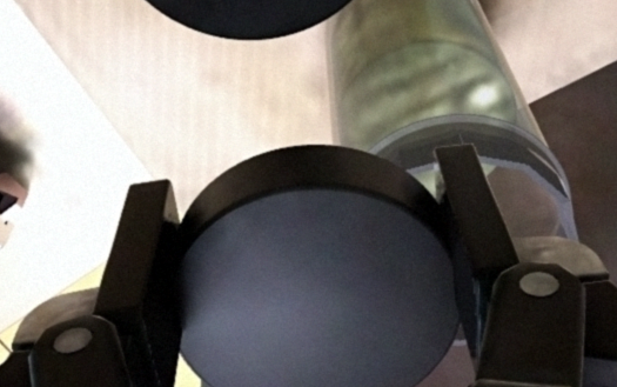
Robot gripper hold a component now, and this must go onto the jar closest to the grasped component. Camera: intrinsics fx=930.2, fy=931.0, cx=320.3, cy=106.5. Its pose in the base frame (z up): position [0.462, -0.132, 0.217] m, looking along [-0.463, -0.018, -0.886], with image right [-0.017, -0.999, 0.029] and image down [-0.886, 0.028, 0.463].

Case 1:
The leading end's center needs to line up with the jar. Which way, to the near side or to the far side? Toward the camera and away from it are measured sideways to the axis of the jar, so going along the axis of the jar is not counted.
Far side

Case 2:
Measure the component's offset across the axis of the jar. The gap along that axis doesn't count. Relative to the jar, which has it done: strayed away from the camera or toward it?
toward

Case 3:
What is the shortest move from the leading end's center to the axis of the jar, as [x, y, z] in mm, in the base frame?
[-3.7, -28.0, 0.0]

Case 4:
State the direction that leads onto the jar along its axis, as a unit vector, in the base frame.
[0.00, 0.00, -1.00]

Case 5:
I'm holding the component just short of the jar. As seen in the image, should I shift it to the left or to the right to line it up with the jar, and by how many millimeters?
To the right, 27.2 mm

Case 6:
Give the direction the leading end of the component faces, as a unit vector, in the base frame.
[0.00, 0.01, -1.00]

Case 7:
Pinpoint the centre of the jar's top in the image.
(462, 255)

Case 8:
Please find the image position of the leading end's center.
(313, 265)

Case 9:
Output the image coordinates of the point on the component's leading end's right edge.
(453, 244)

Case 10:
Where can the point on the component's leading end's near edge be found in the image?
(289, 145)

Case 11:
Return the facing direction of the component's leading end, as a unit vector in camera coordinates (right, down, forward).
[-0.04, -0.46, 0.88]

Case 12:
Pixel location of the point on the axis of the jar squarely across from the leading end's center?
(468, 277)

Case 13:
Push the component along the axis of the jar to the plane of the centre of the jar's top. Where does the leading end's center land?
(313, 243)
